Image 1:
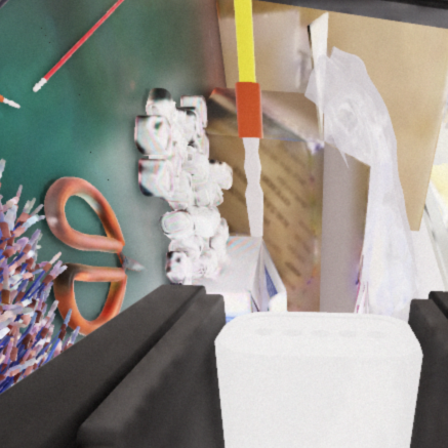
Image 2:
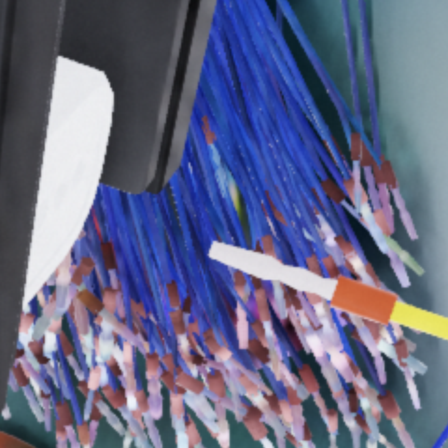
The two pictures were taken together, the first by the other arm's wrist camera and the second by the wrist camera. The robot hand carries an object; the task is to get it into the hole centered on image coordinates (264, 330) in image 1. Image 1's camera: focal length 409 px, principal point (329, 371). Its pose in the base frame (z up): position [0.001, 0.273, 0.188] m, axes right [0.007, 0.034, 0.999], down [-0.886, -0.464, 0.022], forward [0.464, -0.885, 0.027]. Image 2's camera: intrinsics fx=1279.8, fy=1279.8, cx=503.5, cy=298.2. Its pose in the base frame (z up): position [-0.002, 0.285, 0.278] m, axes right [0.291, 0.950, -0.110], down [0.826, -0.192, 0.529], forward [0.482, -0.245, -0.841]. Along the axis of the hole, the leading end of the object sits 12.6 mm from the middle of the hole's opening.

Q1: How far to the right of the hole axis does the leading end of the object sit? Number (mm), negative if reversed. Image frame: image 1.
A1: 0
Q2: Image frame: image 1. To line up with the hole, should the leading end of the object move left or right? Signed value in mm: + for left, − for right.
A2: 0
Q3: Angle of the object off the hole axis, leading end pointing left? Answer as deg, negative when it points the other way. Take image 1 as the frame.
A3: -1
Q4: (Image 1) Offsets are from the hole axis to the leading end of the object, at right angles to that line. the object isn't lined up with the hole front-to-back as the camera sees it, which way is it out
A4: back, away from the camera
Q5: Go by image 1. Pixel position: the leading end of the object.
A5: (256, 236)
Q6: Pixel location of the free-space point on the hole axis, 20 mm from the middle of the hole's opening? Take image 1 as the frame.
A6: (257, 178)
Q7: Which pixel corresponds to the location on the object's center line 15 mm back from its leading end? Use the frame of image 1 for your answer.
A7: (249, 109)
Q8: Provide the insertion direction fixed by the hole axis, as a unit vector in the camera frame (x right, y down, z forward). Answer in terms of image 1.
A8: [-0.03, 0.90, 0.44]
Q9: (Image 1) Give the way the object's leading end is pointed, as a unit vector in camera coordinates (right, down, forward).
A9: [-0.02, 0.90, 0.44]
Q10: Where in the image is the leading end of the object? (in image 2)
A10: (211, 248)
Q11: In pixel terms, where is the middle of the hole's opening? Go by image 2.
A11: (82, 173)
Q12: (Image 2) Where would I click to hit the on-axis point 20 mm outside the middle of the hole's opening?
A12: (295, 247)
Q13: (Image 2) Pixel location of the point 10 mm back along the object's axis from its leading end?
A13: (314, 284)
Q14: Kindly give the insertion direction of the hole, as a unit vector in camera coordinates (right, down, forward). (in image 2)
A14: [-0.94, -0.33, -0.09]
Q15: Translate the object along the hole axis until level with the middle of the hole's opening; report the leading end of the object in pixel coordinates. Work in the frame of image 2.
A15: (80, 203)
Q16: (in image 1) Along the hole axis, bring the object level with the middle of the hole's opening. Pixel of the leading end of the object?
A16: (260, 321)
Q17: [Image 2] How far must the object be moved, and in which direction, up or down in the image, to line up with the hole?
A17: 3 mm up
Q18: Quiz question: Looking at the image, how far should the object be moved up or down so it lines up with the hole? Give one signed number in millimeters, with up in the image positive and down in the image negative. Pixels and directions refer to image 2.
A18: +3 mm
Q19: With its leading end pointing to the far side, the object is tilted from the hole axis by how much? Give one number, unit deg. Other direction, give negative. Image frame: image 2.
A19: -1
